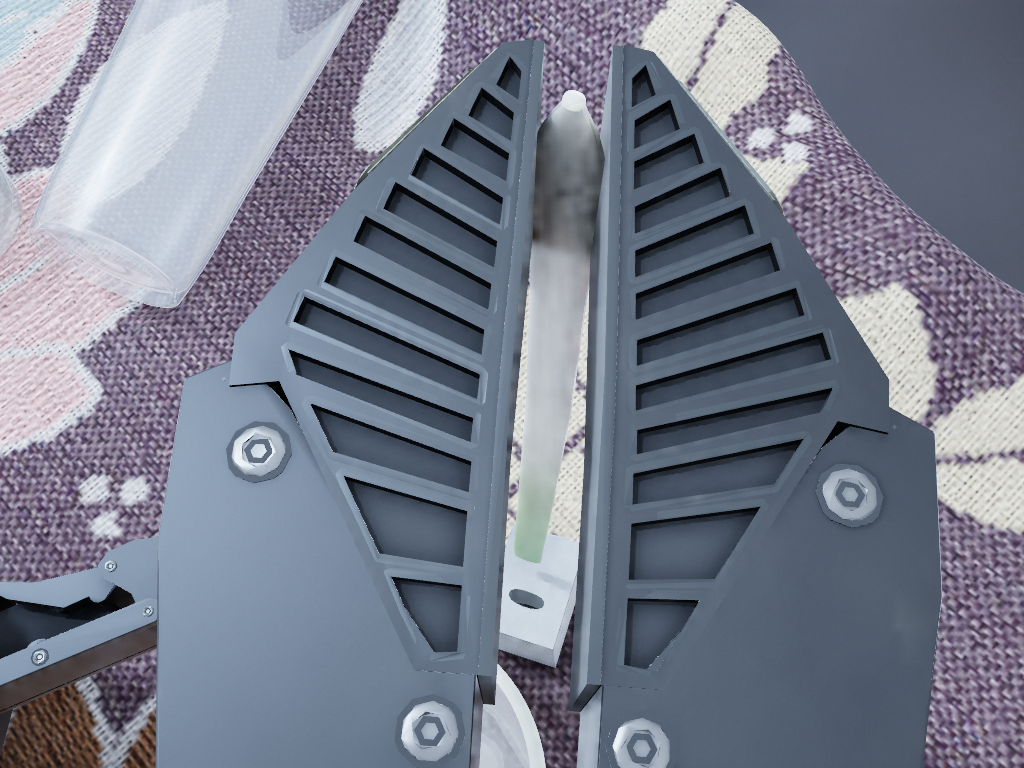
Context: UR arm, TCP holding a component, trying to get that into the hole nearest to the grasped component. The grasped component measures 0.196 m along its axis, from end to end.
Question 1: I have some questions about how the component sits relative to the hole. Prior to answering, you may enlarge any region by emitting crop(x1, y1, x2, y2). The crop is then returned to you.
crop(440, 500, 580, 640)
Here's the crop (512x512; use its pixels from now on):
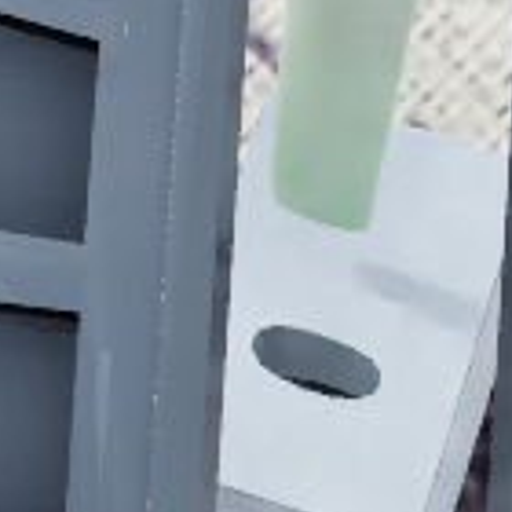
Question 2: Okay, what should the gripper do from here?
Tilt the component's tail end 4° to the left, pivoting on its leading end. Move the component 0.8 mm to the left and 9.4 mm toward the bottom of the picture. Then push it straight in.
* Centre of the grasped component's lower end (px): [318, 211]
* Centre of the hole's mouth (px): [315, 363]
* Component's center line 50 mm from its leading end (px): [337, 33]
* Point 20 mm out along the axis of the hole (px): [304, 310]
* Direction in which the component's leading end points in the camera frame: [-0.01, 0.40, 0.92]
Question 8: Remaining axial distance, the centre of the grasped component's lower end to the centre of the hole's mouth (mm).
Can't tell exactly from nearly end-on: probably 6 to 37 mm. A side view would settle it.
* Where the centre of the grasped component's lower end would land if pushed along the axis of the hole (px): [324, 247]
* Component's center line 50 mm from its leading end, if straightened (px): [286, 30]
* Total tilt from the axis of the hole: 4°
